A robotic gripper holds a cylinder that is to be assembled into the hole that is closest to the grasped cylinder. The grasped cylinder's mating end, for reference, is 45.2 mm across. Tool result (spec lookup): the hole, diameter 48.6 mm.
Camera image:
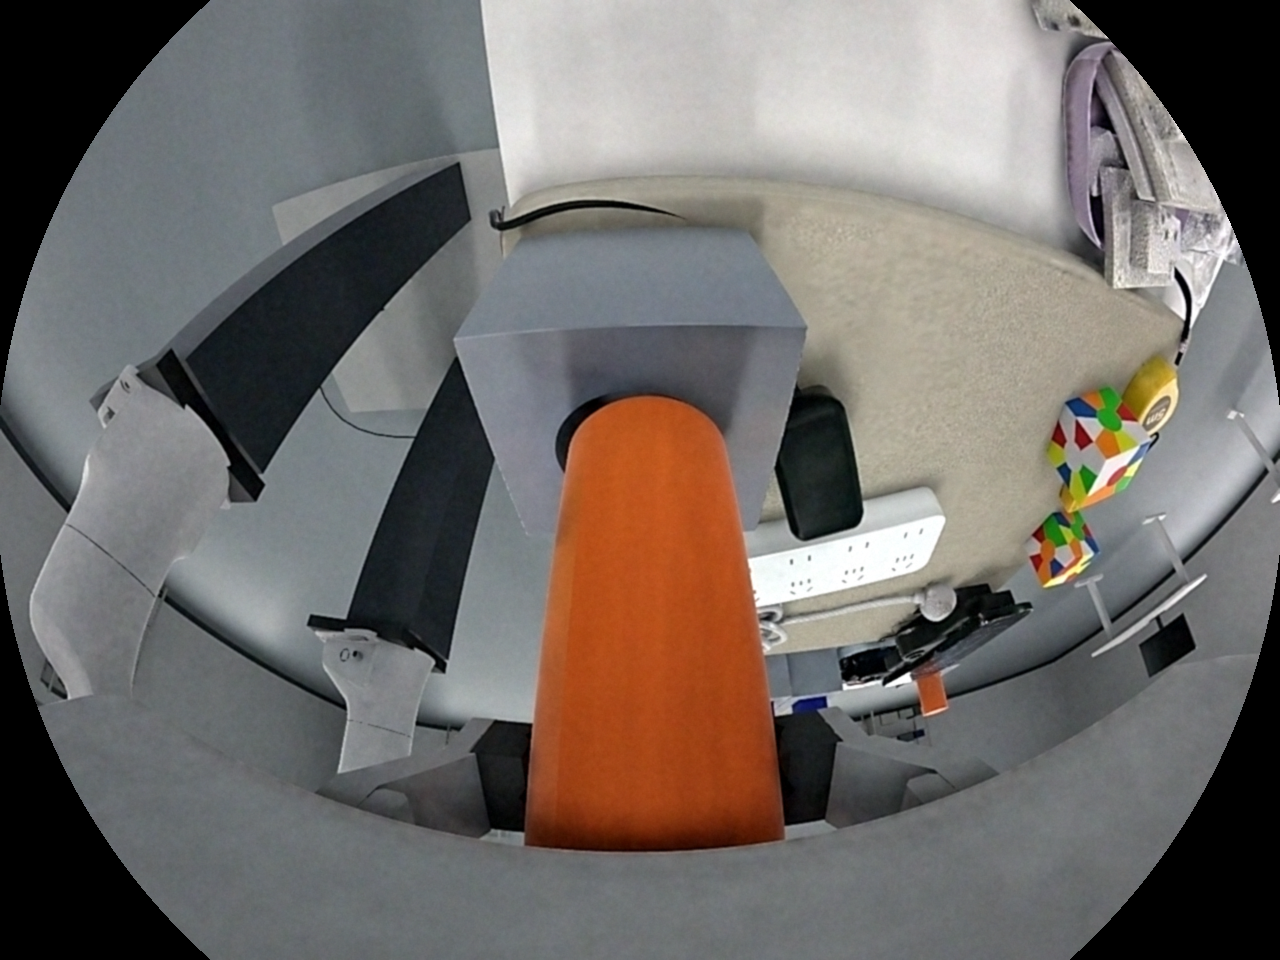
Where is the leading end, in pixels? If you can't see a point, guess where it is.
[647, 459]
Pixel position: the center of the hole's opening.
[635, 453]
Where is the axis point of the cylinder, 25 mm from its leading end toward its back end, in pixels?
[649, 527]
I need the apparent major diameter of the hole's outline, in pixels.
160
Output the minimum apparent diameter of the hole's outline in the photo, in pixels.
113
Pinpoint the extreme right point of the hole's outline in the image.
[716, 452]
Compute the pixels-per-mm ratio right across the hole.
3.3
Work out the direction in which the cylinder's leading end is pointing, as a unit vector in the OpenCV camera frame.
[0.00, -0.71, 0.70]
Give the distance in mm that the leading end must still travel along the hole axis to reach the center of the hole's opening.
7 mm
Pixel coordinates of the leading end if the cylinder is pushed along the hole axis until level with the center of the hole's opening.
[647, 443]
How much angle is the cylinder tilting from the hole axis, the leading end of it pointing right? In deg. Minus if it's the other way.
0
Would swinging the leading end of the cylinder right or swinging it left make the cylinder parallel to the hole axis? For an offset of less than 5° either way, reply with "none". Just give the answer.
none
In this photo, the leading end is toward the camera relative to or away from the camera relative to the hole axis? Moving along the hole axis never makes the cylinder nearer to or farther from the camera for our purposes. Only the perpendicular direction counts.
Toward
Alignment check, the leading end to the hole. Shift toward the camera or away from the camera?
Away
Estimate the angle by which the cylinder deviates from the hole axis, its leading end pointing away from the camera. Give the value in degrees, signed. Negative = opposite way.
4
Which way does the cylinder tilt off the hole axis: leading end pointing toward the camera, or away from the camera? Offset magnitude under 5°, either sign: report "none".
none
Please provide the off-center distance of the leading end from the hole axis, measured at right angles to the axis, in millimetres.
6
